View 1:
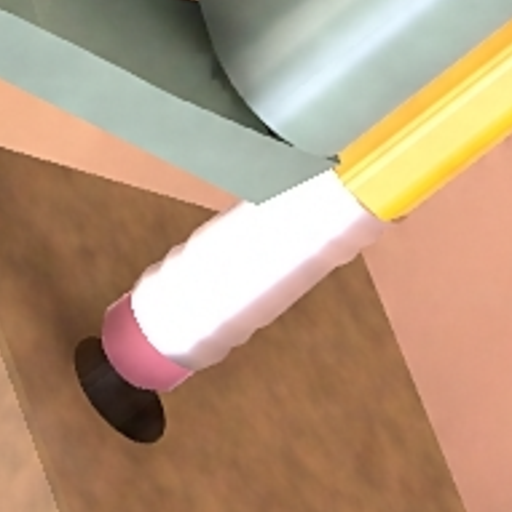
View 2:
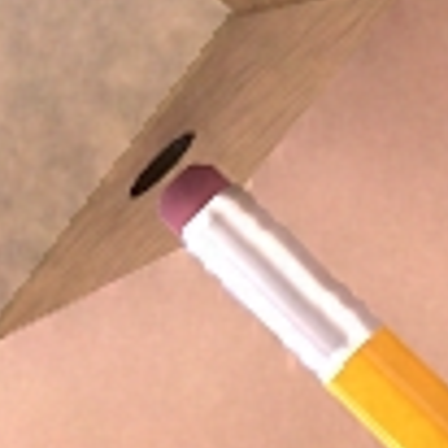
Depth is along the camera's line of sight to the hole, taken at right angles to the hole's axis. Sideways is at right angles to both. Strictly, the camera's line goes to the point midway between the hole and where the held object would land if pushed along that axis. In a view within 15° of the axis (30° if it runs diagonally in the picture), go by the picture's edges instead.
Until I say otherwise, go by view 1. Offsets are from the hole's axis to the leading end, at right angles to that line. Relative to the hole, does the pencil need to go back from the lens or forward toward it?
Back from the lens, 1.0 mm.
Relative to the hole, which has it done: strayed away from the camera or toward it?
toward
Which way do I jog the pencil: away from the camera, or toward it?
away
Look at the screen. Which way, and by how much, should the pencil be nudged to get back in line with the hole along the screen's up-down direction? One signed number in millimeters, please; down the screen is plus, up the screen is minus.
+1.4 mm
